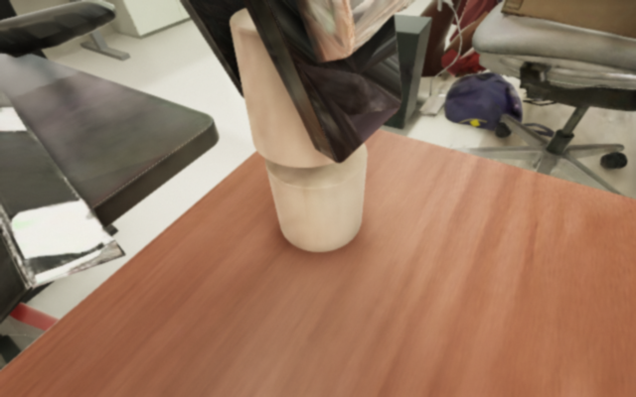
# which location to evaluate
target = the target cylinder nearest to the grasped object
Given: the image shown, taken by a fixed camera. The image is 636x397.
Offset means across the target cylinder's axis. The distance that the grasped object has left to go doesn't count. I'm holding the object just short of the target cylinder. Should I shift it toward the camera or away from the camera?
I should shift it toward the camera.
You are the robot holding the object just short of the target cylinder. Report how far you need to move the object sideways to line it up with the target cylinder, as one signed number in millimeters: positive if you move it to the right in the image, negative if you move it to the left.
+2.1 mm
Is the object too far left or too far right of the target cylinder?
left
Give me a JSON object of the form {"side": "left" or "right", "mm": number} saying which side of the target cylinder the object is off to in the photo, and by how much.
{"side": "left", "mm": 2.1}
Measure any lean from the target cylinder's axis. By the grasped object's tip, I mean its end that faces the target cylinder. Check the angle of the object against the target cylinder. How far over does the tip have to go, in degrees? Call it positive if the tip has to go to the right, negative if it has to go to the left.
+3°
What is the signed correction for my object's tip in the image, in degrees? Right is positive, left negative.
3°
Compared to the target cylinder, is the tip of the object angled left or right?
Left.
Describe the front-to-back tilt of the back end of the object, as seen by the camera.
Leaning away from the camera
